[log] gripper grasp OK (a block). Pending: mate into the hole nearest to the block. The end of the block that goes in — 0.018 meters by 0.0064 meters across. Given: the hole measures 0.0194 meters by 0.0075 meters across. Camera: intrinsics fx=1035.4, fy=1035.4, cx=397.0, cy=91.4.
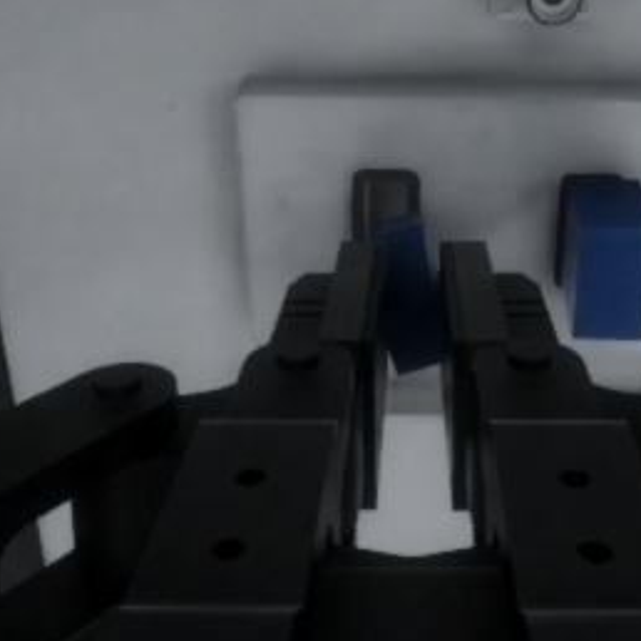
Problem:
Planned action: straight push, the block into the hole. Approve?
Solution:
Not yet. Tilt the block's rear end 10 degrees away from the camera, pivoting on its leading end. Roll it 19 degrees clockwise, as seen from its rear end. Shift the block 0.0052 m left and 0.0018 m towards the camera. Then slide it straight in.

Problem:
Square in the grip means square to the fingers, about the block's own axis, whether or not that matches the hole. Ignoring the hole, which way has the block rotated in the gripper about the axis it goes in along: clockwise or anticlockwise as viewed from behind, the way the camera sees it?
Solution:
anticlockwise

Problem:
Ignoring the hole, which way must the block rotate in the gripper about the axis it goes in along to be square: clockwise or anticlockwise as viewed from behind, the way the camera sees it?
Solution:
clockwise

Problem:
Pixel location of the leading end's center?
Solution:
(414, 264)

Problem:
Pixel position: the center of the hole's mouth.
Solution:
(385, 229)

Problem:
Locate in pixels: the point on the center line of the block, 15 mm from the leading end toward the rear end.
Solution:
(414, 302)

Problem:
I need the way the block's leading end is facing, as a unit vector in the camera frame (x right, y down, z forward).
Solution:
[0.01, -0.23, 0.97]

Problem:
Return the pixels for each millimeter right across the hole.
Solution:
5.8

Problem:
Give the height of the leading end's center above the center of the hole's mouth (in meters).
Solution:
0.0074

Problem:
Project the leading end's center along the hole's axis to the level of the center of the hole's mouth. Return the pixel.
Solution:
(414, 240)

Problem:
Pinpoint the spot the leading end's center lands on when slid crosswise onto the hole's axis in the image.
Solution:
(383, 253)
